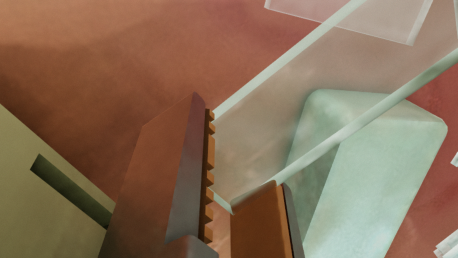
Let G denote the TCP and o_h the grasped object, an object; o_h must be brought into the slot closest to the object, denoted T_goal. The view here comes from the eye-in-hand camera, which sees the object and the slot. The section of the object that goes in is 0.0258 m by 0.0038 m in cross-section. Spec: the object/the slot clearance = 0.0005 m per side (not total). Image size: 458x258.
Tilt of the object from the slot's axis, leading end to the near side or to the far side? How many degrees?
Near side, 7.5 deg
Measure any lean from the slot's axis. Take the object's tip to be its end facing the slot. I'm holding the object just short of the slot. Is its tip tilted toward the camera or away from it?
Toward the camera.
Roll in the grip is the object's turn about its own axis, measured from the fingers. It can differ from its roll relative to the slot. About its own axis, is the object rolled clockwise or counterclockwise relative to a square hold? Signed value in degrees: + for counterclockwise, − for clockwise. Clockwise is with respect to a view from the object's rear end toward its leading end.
1.0
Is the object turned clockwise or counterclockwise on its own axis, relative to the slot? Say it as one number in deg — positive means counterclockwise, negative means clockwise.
0.7
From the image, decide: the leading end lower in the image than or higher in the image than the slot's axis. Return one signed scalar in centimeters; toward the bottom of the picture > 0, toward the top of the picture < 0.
0.69
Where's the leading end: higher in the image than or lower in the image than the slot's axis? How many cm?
Lower, 0.69 cm
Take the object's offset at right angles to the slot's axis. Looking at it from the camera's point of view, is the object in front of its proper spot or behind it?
behind
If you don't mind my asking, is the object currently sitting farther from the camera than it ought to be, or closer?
farther
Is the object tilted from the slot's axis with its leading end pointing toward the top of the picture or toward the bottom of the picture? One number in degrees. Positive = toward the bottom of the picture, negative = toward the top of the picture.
16.1
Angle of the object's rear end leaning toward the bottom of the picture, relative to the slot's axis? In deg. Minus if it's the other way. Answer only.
-16.1
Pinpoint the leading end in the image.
[200, 184]
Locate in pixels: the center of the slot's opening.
[79, 197]
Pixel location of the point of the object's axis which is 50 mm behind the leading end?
[384, 47]
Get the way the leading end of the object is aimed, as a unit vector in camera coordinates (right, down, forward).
[-0.76, 0.59, 0.28]
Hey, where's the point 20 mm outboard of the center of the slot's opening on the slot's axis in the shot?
[147, 171]
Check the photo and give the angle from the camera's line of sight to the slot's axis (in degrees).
45.6 deg
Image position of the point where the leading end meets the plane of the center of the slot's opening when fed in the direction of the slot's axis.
[132, 208]
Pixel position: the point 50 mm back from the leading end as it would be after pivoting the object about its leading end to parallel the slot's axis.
[425, 106]
